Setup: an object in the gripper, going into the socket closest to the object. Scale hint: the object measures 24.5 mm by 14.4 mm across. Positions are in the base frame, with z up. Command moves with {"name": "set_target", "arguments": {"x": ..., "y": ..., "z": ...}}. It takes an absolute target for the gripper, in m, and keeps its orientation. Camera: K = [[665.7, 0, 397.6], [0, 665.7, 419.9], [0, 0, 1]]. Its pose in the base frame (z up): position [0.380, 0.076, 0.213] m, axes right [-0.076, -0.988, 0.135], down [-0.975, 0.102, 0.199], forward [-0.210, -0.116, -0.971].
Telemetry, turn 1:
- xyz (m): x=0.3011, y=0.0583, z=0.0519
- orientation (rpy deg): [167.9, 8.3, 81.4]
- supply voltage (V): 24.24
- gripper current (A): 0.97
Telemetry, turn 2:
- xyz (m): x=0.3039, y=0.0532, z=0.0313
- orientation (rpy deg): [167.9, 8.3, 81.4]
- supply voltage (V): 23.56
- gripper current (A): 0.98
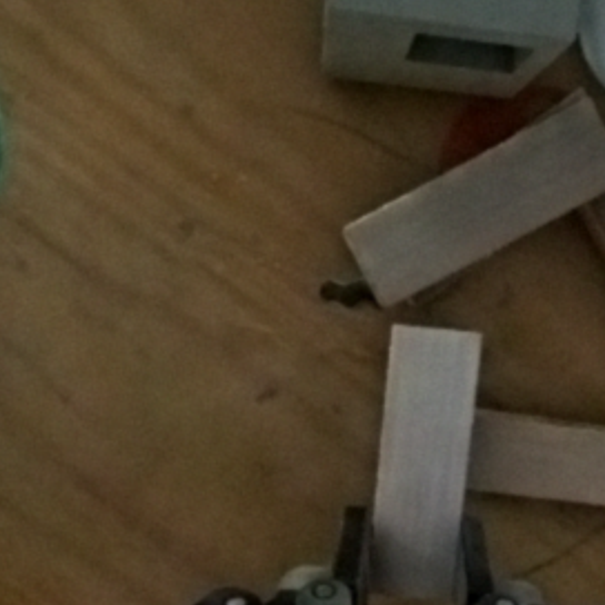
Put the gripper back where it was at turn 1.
{"name": "set_target", "arguments": {"x": 0.3011, "y": 0.0583, "z": 0.0519}}
